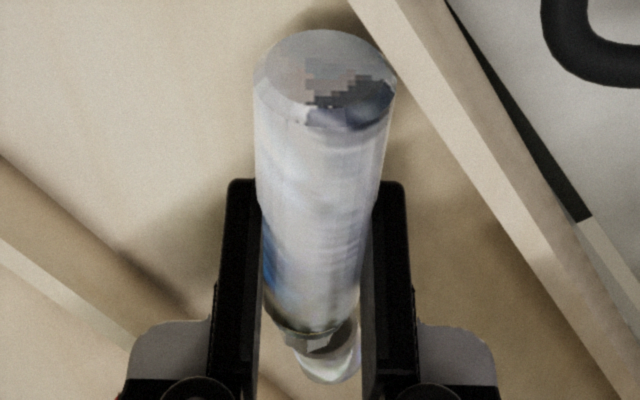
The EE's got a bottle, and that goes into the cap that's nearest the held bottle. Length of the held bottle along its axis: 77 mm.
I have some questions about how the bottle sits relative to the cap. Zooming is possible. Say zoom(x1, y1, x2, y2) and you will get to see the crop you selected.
zoom(170, 150, 420, 400)
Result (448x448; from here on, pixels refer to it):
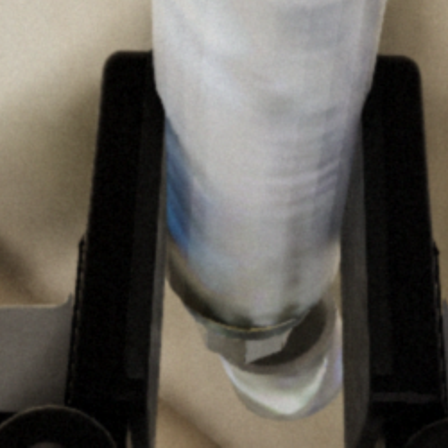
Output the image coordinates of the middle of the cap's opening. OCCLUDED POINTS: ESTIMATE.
(273, 318)
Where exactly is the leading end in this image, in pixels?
(244, 316)
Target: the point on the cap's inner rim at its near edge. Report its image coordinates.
(289, 362)
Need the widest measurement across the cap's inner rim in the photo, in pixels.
109
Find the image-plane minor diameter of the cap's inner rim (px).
90
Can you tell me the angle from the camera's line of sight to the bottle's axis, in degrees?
29
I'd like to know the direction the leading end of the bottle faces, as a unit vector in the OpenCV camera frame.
[-0.05, 0.64, 0.77]
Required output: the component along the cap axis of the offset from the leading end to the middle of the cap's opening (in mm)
8
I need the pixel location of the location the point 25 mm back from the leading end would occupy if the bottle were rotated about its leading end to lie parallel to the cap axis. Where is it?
(198, 195)
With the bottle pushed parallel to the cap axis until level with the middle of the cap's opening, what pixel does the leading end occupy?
(257, 351)
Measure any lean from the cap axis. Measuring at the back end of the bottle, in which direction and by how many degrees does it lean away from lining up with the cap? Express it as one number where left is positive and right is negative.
-12°
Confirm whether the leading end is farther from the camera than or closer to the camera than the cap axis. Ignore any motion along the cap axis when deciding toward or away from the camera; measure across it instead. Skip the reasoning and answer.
closer
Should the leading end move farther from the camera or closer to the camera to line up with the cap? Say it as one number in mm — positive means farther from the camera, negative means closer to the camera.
4
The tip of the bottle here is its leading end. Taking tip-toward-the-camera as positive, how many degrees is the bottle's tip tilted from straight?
-9 degrees
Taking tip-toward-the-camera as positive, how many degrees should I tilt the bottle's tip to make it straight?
9 degrees
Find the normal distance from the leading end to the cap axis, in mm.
5
